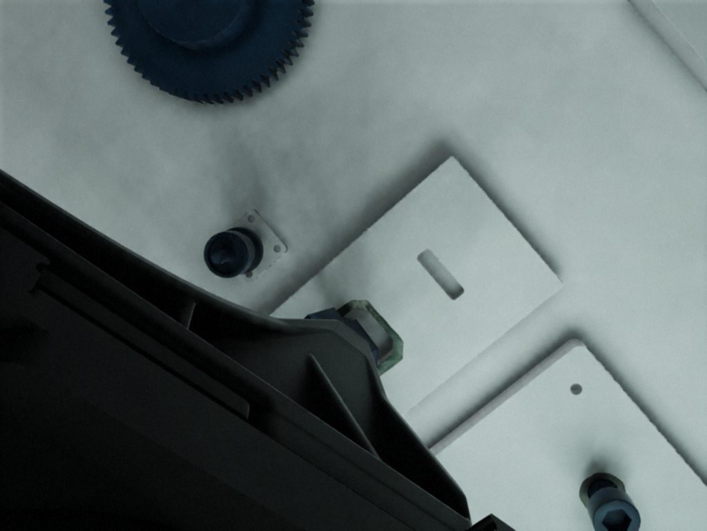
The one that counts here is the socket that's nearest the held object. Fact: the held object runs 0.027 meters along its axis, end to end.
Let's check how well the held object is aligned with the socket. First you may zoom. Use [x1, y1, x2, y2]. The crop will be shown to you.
[290, 260, 430, 400]
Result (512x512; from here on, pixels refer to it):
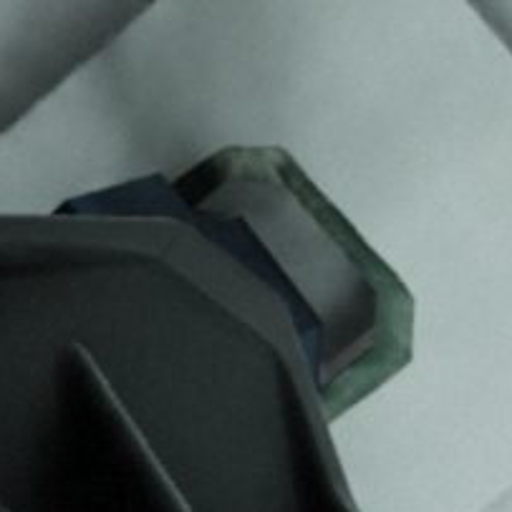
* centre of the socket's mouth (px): (285, 275)
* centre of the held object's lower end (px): (244, 301)
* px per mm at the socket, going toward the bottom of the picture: 11.8
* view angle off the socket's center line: 14.1°
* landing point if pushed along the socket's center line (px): (251, 289)

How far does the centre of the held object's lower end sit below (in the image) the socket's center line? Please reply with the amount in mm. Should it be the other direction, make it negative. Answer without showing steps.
1.3

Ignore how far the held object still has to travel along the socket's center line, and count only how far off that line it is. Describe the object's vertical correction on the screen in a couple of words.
Move it up

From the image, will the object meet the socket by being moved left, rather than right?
No

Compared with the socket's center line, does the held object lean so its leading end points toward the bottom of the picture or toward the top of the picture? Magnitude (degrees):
down, 2.3°
